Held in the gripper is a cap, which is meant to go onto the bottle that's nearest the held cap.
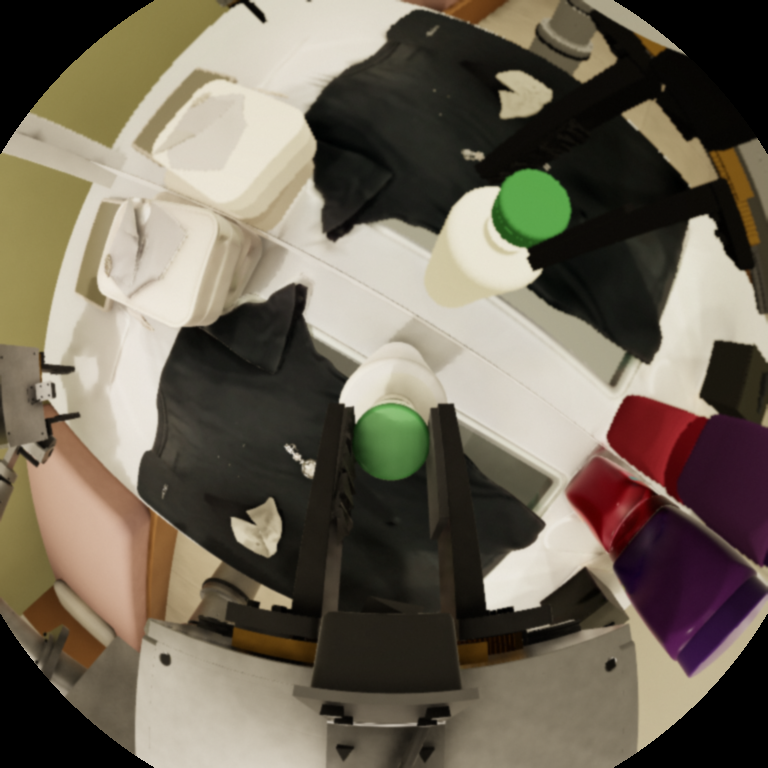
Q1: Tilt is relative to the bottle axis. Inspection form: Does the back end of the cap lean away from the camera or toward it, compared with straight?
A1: The back end leans 10.1° toward the camera.
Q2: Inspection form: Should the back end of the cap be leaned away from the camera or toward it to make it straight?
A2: The back end should be leaned 10.1° away from the camera.
